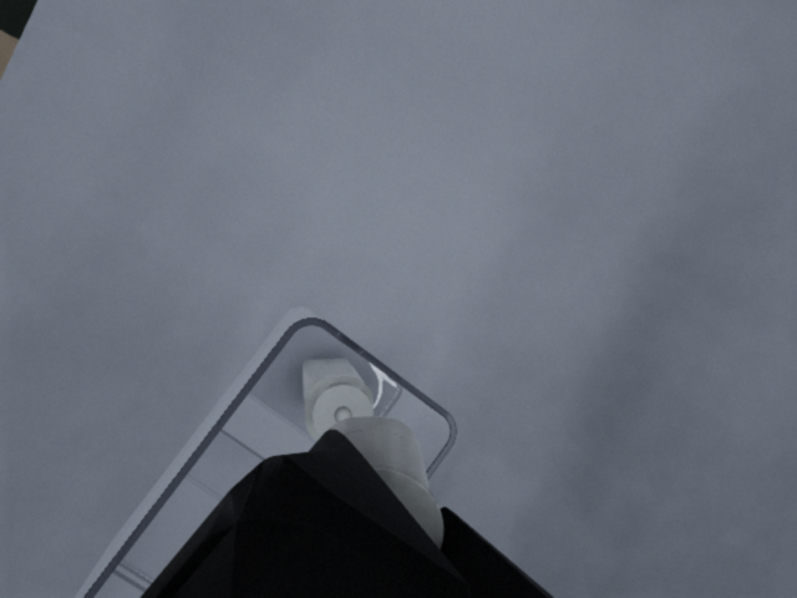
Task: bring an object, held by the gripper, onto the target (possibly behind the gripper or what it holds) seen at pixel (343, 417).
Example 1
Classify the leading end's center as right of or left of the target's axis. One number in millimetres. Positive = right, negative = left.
0

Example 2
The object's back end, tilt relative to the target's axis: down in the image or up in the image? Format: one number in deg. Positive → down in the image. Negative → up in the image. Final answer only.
13

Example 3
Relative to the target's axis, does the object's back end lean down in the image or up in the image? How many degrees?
13 degrees down

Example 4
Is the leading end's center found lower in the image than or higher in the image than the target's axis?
Higher

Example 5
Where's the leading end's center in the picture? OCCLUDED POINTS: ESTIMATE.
(369, 463)

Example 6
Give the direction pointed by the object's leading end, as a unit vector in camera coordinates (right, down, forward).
[-0.06, -0.25, 0.97]

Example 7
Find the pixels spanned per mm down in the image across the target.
3.2

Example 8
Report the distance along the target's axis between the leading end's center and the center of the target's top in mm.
Unclear from nearly end-on: about 52 to 73 mm. A side view would settle it.

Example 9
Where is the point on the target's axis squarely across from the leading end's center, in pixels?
(368, 470)

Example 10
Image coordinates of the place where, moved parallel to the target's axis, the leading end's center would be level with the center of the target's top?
(344, 412)

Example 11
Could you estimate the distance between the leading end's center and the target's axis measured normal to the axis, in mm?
2
